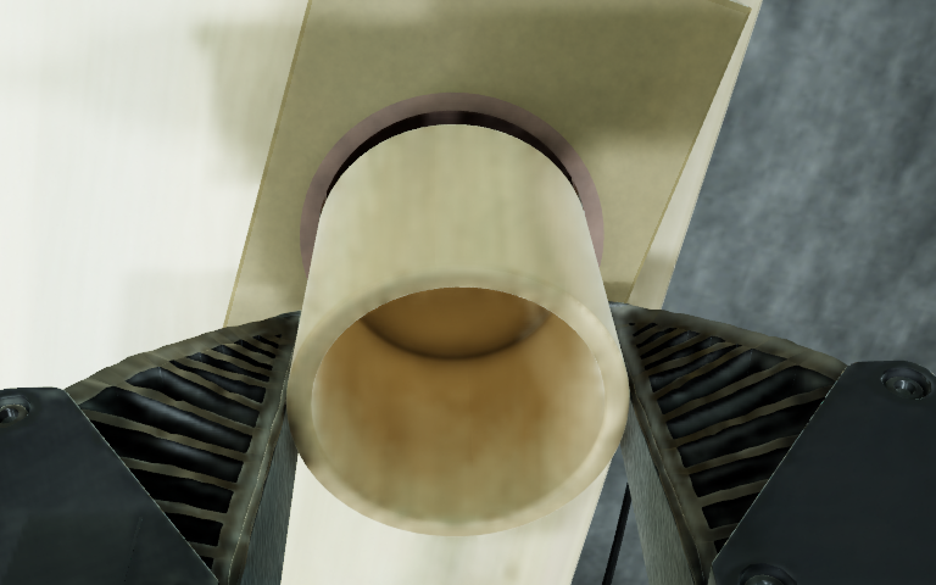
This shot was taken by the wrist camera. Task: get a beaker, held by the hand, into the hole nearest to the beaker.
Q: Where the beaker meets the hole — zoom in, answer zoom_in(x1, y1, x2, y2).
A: zoom_in(240, 0, 750, 510)
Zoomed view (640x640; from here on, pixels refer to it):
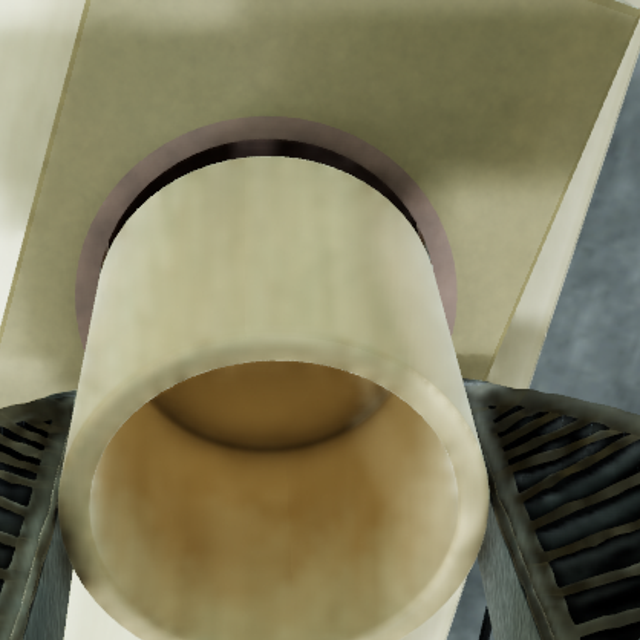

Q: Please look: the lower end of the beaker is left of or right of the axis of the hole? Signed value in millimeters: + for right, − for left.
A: 0

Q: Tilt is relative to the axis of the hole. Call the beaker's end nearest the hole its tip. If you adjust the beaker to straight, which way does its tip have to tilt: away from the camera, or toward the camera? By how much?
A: Away from the camera, 8.1 degrees

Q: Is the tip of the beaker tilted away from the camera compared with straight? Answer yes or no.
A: no

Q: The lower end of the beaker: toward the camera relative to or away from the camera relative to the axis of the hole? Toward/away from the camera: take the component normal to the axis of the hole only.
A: toward

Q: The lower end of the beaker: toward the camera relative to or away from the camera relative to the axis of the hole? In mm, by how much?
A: 1 mm toward

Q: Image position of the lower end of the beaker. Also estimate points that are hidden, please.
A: [267, 312]

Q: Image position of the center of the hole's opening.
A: [267, 305]

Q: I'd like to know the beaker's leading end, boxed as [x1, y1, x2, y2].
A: [97, 154, 435, 450]

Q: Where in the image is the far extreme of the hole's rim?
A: [275, 455]

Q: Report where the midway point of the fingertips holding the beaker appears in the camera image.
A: [269, 379]

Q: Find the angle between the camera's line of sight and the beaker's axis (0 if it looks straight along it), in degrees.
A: 29.5

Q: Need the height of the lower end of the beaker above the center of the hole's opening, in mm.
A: 5

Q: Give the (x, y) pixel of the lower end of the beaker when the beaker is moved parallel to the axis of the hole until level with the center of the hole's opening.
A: [266, 301]

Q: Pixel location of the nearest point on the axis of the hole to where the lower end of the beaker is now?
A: [267, 316]
